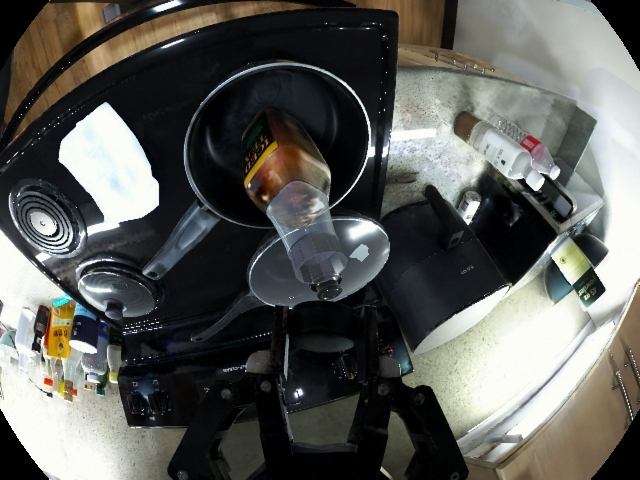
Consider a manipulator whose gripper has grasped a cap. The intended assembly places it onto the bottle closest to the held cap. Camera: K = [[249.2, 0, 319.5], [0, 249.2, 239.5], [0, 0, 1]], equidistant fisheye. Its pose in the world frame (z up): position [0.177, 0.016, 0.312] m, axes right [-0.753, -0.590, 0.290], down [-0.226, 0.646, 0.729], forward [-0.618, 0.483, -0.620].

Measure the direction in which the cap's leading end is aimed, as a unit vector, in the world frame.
[-0.28, -0.19, -0.94]

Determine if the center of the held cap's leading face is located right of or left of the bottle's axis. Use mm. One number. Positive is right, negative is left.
-7.4

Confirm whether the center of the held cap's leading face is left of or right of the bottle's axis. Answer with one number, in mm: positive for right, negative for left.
-7.4

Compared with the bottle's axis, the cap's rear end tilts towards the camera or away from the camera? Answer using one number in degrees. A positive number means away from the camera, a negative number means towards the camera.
-5

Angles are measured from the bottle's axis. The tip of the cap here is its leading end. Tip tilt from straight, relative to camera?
5° away from the camera.

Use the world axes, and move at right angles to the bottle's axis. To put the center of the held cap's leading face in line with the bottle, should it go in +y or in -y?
-y

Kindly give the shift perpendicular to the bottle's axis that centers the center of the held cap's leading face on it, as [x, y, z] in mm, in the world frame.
[-1.4, -8.7, 0.0]

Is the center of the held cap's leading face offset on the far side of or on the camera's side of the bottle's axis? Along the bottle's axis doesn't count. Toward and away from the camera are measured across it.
far side

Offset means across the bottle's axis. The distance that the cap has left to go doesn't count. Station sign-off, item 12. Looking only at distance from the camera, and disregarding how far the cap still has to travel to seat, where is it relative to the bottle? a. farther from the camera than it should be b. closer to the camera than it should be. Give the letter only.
a

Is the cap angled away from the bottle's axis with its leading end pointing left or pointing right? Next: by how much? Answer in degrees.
right, 19°

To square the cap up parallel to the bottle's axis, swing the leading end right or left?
left

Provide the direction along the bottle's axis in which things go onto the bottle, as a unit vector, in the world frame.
[0.00, 0.00, -1.00]

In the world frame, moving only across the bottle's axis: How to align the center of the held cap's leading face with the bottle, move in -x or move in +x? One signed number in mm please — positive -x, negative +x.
1.4
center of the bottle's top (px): (321, 268)
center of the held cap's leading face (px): (325, 313)
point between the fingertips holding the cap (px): (325, 312)
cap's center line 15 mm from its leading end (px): (323, 337)
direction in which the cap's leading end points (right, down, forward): [0.05, -0.75, 0.66]
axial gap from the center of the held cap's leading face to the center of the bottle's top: 27.3 mm
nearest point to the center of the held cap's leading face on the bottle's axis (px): (336, 306)
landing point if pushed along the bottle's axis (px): (312, 276)
